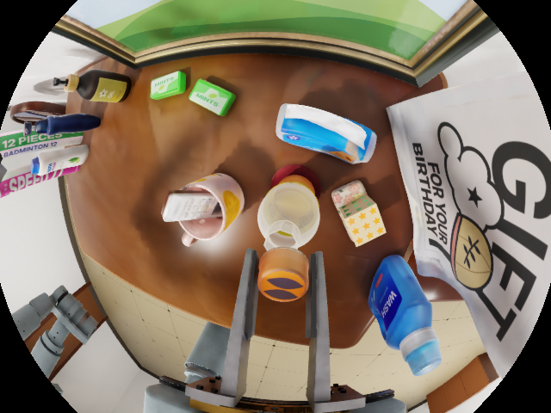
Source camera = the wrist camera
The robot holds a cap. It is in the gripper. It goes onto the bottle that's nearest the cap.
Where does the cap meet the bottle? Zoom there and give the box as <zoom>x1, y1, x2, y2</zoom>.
<zoom>230, 210, 330, 310</zoom>
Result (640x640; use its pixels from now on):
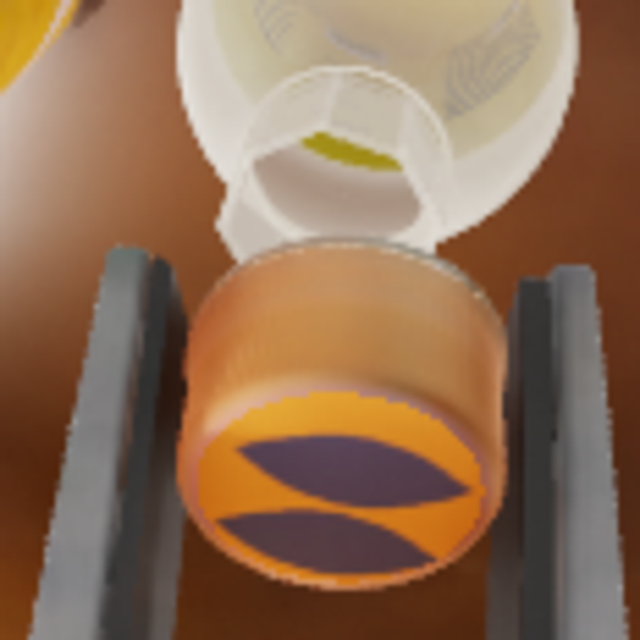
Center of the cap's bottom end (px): (347, 359)
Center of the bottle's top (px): (328, 225)
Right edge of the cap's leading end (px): (502, 381)
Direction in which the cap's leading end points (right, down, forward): [0.07, -0.41, 0.91]
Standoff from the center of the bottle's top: 2.52 cm
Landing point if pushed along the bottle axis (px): (371, 242)
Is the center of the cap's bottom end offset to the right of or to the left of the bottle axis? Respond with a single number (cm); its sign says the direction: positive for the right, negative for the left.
0.56
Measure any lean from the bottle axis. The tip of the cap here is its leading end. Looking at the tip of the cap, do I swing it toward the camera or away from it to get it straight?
Away
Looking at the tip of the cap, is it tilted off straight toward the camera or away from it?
Toward
